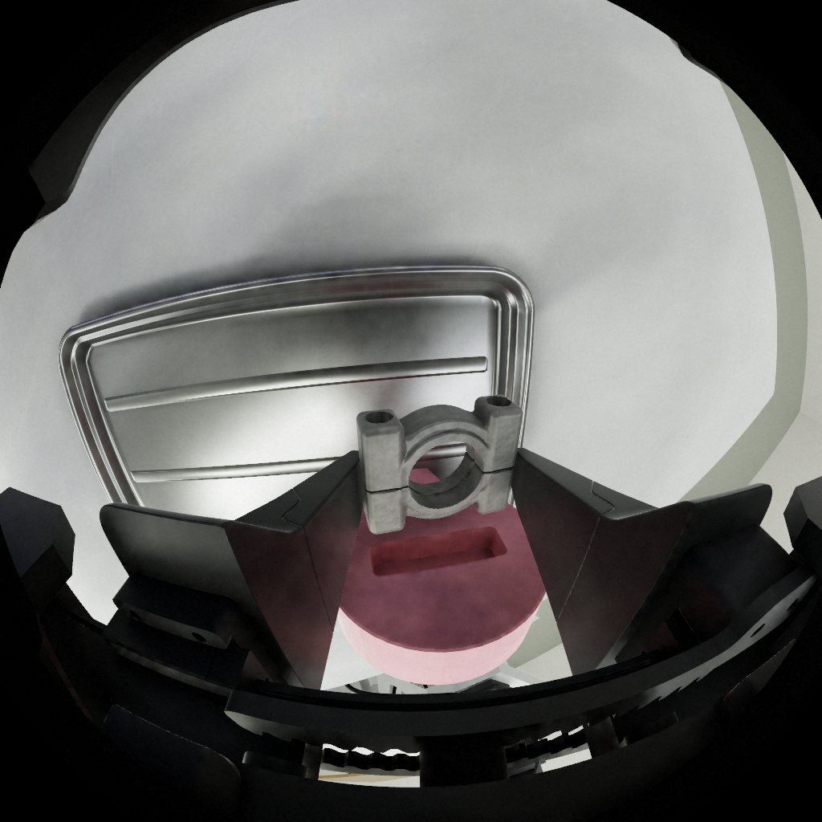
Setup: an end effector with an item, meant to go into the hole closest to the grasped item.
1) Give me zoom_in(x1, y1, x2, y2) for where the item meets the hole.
zoom_in(310, 370, 550, 610)
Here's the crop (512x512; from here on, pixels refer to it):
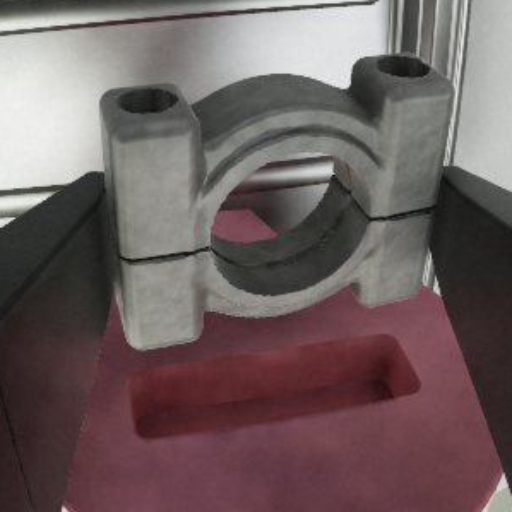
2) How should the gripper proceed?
Roll the item 5 degrees clockwise, as seen from its tail end. Then push it straight in.
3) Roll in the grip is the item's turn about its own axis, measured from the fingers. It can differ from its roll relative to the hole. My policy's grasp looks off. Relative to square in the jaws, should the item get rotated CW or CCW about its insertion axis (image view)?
CW
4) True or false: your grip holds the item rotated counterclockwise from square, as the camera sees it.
True
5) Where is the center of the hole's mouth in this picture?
[274, 384]
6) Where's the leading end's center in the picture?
[273, 304]
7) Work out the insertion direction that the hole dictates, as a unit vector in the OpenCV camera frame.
[0.01, 0.91, 0.40]
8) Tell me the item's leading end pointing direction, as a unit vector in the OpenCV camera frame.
[0.00, 0.91, 0.41]
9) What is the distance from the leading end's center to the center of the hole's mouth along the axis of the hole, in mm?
20 mm
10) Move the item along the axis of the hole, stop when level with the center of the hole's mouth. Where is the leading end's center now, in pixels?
[269, 386]
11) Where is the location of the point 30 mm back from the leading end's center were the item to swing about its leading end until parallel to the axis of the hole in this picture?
[279, 140]
